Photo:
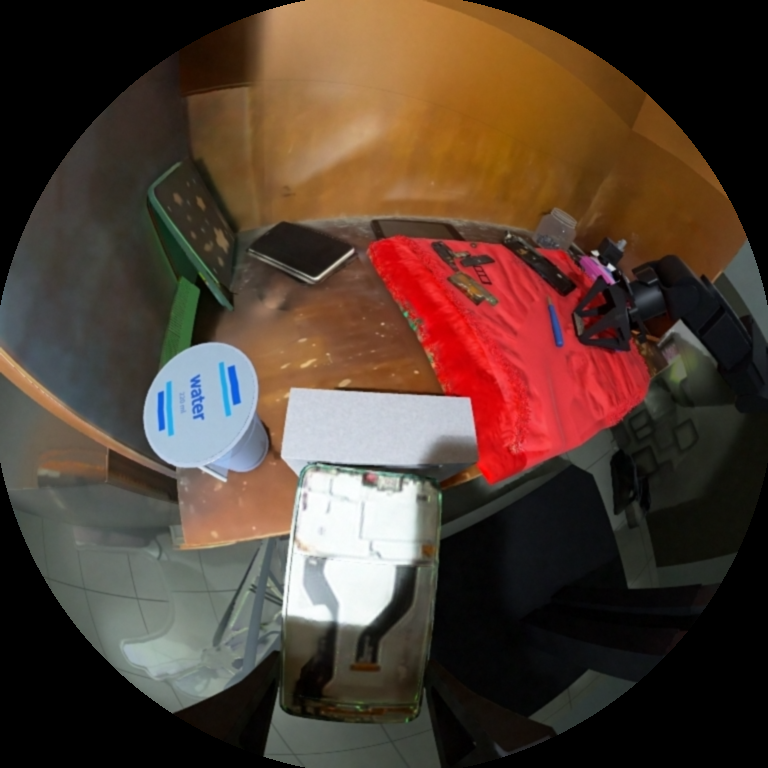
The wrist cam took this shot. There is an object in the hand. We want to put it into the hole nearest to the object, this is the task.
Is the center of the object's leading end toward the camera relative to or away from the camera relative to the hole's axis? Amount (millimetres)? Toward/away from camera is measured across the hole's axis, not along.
Hard to tell from this view: somewhere between 13.0 mm toward and 2.0 mm toward. A closer look or another angle would help.
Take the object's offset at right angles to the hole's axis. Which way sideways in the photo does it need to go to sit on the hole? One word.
right
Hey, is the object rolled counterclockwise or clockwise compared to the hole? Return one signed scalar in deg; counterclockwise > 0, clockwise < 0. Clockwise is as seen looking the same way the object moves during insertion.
1
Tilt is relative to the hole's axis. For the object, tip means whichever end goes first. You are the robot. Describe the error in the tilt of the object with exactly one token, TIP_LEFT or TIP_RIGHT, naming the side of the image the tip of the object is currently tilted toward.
TIP_RIGHT
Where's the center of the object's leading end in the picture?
[372, 471]
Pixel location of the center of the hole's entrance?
[376, 466]
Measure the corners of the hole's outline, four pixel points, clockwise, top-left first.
[306, 461], [443, 465], [439, 467], [308, 464]
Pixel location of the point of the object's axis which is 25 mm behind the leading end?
[367, 520]
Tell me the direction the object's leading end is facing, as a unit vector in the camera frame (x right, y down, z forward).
[0.08, -0.86, 0.50]
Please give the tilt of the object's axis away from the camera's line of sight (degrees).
79
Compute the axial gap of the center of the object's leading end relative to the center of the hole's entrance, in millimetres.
4.0
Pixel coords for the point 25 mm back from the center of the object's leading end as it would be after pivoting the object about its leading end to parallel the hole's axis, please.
[372, 521]
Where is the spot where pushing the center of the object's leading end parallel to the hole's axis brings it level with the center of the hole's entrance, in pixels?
[372, 463]
